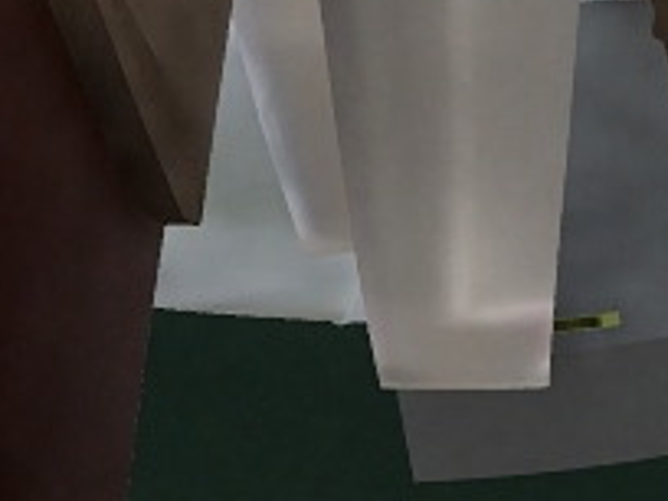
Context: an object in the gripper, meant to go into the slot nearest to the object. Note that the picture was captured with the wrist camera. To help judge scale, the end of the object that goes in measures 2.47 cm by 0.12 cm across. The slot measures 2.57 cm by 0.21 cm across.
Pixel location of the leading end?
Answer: (464, 387)
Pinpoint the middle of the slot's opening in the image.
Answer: (520, 329)
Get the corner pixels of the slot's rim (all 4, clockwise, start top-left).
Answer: (438, 330), (599, 315), (601, 326), (439, 341)
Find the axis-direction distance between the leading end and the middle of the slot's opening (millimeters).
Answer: 2.5 mm
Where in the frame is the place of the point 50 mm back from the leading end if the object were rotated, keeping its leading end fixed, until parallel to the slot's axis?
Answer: (450, 190)
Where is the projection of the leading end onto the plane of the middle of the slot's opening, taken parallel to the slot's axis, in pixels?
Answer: (465, 394)
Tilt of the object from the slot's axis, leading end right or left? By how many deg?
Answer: 0°
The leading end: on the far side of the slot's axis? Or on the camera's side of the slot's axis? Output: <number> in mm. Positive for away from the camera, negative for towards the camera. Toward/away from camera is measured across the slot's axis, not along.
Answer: -11.8
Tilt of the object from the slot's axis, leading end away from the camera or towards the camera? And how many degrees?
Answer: Away, 3°
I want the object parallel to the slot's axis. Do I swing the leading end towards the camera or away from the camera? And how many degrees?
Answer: Towards, 3°
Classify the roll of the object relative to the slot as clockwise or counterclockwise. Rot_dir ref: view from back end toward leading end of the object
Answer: Clockwise
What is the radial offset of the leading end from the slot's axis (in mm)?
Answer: 14.6 mm
